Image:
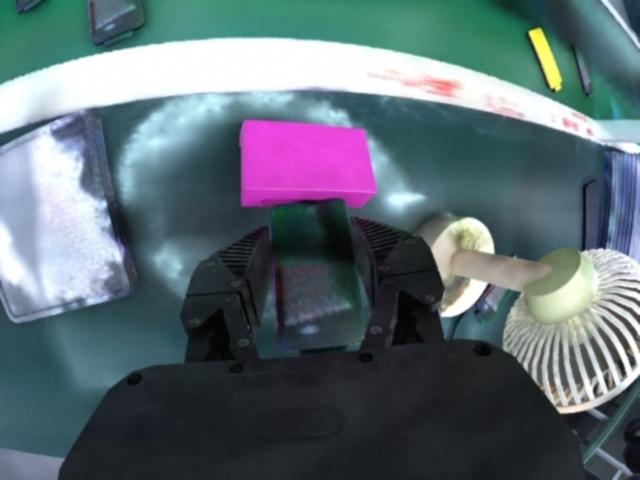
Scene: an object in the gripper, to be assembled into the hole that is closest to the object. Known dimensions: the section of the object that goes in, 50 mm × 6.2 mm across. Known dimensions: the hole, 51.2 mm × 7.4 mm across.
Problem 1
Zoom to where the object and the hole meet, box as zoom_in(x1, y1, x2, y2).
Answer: zoom_in(200, 160, 440, 400)
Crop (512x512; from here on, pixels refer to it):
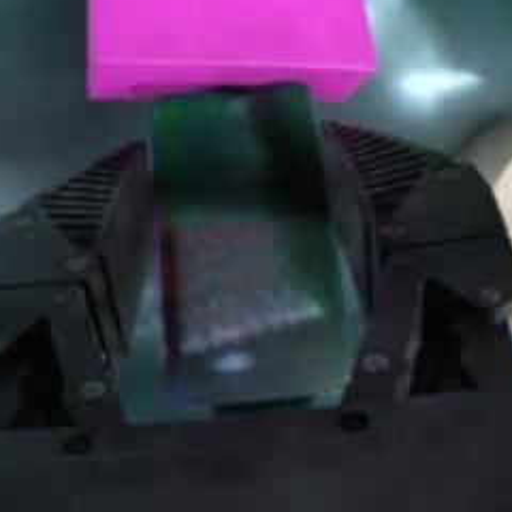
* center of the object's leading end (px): [230, 92]
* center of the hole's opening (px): [214, 89]
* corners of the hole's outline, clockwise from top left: [133, 83], [295, 86], [288, 95], [130, 93]
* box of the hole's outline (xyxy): [130, 83, 295, 95]
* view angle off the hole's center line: 66°
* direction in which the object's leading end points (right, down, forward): [-0.10, -0.91, 0.40]
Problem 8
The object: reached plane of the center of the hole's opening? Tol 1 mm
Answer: yes
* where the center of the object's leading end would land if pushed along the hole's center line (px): [229, 90]
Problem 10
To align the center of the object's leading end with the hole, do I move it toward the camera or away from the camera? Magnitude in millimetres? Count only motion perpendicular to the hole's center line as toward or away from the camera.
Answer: toward, 2.5 mm
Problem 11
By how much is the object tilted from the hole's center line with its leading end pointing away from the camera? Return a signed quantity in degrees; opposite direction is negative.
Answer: +8
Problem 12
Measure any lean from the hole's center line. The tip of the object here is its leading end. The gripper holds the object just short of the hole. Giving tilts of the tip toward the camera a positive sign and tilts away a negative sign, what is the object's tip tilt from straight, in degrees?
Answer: -8°
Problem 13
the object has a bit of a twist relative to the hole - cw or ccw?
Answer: ccw
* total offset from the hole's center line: 5.3 mm
